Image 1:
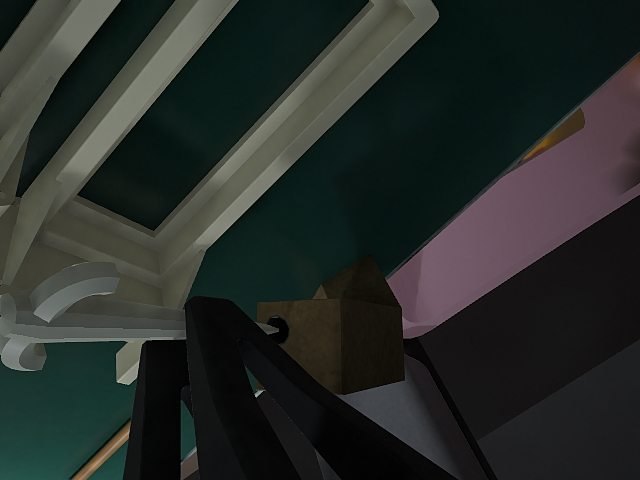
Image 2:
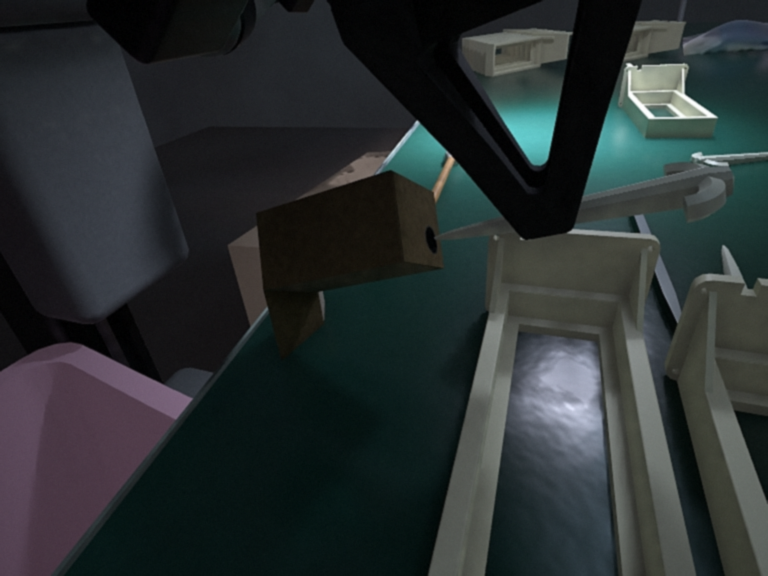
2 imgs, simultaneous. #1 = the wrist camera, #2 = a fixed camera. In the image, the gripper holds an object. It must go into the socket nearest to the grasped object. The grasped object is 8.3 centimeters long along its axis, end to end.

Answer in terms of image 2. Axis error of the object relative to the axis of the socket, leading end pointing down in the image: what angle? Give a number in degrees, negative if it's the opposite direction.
-1

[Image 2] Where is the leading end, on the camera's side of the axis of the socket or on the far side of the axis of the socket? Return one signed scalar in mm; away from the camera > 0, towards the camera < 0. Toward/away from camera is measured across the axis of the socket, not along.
-1.5

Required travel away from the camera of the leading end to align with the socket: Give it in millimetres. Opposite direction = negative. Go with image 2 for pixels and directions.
1.5

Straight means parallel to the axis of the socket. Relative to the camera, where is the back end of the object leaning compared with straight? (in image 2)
Away from the camera

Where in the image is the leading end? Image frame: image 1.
[277, 330]

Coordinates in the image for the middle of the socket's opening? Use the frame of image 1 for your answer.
[277, 329]

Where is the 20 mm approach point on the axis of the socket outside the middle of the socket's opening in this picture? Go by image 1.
[239, 328]

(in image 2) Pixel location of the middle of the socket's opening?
[431, 240]

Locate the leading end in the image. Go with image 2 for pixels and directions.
[434, 238]

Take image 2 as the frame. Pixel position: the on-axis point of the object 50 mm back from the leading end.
[593, 206]

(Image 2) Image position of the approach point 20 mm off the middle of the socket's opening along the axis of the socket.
[487, 228]

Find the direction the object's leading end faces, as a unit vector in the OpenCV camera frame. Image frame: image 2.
[-0.88, 0.13, 0.46]

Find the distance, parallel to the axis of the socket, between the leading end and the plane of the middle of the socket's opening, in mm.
1.9 mm

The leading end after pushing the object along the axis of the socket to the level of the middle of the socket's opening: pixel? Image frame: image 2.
[429, 239]

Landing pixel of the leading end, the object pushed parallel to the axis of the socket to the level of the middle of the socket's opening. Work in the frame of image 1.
[281, 330]

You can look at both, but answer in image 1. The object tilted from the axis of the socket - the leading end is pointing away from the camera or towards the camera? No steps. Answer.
towards

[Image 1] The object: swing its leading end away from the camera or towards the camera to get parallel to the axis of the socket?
away
